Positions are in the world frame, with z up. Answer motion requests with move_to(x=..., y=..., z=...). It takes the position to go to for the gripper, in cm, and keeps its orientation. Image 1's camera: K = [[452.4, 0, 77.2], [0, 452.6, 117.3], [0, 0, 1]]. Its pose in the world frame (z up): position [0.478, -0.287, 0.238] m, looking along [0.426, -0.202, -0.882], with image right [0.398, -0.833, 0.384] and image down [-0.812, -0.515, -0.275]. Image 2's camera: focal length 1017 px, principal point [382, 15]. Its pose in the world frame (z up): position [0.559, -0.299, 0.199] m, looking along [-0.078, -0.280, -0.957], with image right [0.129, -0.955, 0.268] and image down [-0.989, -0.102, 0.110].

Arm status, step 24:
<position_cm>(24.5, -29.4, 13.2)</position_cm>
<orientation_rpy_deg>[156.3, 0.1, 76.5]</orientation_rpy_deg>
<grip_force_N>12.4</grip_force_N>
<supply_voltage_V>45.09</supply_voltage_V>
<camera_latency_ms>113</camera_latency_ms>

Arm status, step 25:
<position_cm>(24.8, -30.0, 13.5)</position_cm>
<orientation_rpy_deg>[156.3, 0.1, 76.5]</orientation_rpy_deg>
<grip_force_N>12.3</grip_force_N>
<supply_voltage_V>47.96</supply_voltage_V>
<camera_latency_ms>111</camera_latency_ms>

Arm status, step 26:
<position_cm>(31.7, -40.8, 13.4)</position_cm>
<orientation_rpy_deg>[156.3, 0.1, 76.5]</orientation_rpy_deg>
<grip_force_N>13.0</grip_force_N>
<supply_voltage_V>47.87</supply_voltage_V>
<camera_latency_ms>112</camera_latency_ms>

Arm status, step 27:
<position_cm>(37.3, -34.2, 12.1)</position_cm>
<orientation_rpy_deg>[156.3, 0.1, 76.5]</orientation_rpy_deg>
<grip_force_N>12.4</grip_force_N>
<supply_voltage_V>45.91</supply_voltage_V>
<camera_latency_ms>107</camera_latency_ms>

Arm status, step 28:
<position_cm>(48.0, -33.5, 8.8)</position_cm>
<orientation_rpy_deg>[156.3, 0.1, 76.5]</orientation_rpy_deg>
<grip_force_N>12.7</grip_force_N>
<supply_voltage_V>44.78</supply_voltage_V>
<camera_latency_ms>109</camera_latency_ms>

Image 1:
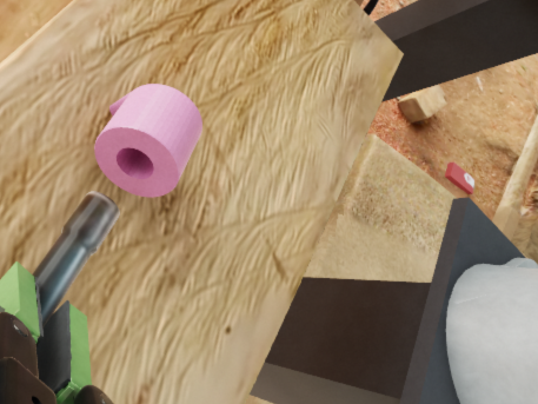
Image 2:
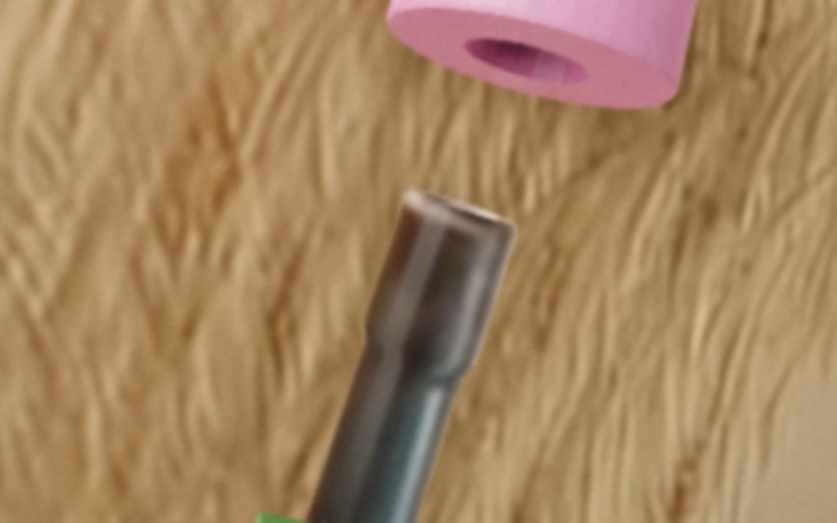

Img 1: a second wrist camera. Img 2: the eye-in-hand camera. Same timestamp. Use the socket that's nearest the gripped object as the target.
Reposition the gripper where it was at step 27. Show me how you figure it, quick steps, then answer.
Now at (48.0, -33.5, 8.8)
Move by (-10.7, -0.7, 3.3)
x: 48.0 - 10.7 = 37.3
y: -33.5 - 0.7 = -34.2
z: 8.8 + 3.3 = 12.1
Final answer: move_to(x=37.3, y=-34.2, z=12.1)
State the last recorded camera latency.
109 ms
